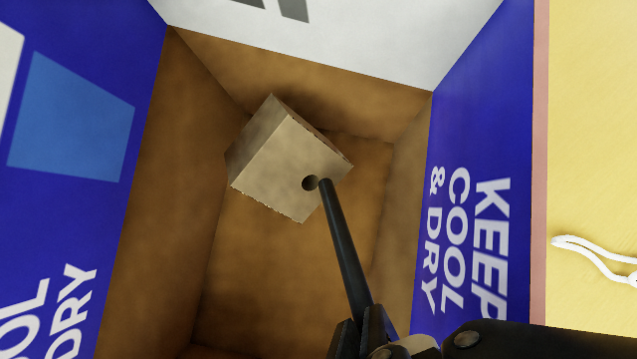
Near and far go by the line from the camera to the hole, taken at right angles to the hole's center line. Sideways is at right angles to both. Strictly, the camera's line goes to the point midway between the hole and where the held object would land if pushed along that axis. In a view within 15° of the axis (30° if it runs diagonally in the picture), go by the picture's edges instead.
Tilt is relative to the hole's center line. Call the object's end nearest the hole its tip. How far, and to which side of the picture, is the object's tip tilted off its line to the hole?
11° to the right
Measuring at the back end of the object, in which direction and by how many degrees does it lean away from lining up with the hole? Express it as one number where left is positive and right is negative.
+11°
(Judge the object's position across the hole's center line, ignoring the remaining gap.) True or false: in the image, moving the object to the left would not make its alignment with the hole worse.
True
